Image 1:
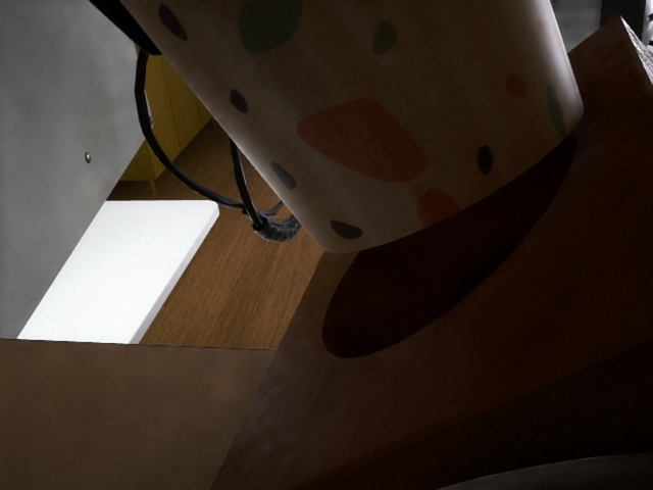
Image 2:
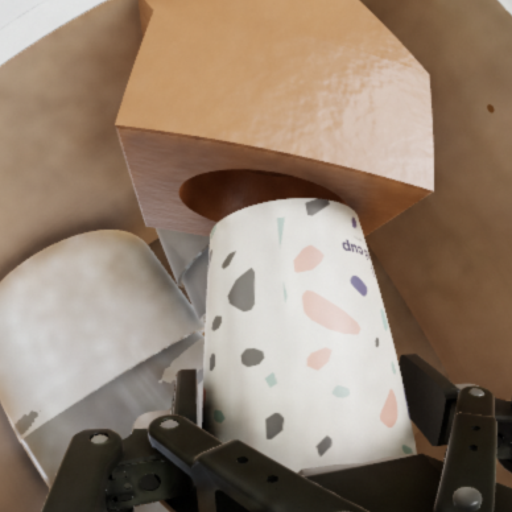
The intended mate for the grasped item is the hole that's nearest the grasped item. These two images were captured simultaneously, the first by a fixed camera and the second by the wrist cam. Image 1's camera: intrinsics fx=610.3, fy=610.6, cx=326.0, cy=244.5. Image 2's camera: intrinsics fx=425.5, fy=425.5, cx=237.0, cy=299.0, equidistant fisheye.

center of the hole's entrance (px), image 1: [435, 229]
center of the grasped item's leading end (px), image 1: [441, 172]
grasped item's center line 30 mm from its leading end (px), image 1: [369, 43]
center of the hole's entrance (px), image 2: [263, 207]
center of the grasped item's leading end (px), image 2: [284, 231]
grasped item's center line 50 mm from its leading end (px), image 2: [298, 356]
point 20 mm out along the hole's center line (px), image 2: [256, 254]
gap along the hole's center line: 8.9 mm
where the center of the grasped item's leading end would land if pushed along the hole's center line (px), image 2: [287, 210]
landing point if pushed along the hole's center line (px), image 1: [469, 201]

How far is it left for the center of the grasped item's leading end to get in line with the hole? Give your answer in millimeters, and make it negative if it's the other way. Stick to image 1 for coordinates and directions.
+9.3

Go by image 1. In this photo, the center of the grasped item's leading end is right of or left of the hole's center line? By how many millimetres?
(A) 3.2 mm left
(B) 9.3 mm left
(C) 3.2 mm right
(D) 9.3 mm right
D

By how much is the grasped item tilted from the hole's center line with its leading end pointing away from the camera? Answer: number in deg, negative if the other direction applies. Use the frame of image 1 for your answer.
-1

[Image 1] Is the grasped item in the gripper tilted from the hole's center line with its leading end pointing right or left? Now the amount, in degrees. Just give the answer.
left, 14°

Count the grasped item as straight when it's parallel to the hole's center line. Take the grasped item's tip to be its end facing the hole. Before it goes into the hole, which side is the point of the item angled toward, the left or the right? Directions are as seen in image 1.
It's angled toward the left.
